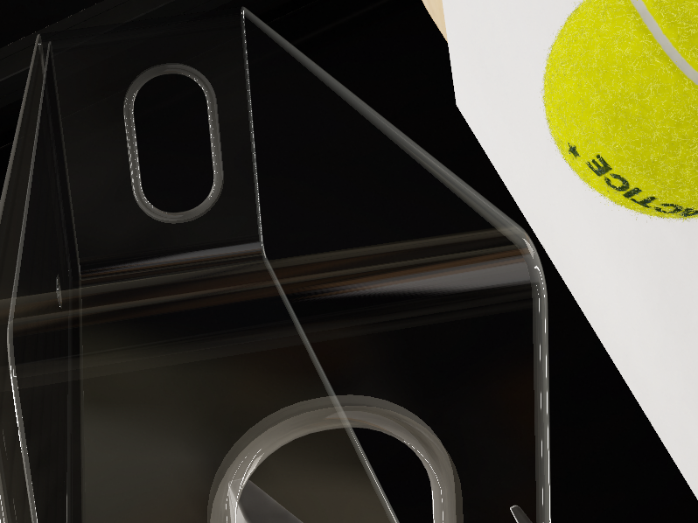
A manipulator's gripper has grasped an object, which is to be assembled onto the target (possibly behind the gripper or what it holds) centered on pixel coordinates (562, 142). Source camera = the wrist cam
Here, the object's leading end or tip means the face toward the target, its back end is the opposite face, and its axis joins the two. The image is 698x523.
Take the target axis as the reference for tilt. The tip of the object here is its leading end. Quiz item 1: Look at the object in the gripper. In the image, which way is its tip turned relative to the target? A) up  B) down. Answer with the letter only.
B
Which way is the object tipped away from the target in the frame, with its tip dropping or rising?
dropping
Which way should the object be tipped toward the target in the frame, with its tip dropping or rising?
rising
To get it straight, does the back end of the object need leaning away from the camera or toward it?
Away from the camera
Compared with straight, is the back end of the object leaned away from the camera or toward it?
Toward the camera
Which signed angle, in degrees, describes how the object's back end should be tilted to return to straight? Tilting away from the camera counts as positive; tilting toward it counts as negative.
+11°
